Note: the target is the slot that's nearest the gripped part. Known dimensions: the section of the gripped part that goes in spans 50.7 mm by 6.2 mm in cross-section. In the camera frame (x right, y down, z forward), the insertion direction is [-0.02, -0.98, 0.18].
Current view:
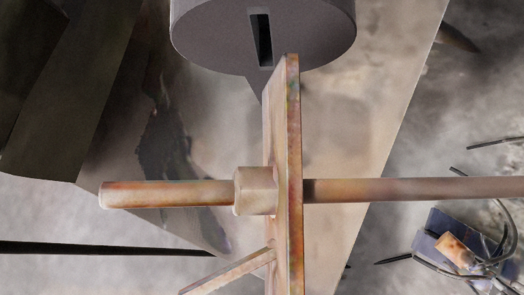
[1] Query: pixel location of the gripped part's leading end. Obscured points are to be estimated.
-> (277, 74)

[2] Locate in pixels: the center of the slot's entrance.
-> (263, 44)

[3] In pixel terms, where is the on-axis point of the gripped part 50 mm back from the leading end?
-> (281, 191)

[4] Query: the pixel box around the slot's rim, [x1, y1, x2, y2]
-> [249, 13, 273, 66]

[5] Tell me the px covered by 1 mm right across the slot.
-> 2.2

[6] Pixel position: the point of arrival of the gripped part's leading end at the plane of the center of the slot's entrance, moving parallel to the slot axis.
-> (276, 37)

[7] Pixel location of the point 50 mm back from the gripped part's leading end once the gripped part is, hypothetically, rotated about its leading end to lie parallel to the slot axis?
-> (280, 191)

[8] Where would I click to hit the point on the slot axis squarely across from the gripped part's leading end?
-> (263, 79)

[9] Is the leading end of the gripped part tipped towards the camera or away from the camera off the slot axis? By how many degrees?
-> towards, 2 degrees

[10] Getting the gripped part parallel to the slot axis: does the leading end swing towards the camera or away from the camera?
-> away

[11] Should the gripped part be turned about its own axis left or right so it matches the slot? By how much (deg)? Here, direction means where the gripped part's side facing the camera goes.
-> left, 13 degrees

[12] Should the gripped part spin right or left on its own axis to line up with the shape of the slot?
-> left

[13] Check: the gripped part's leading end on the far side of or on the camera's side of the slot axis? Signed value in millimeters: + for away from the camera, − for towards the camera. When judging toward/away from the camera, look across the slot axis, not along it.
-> -6.1

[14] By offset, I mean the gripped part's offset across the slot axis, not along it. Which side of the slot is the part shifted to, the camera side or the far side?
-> The camera side, 6.1 mm.
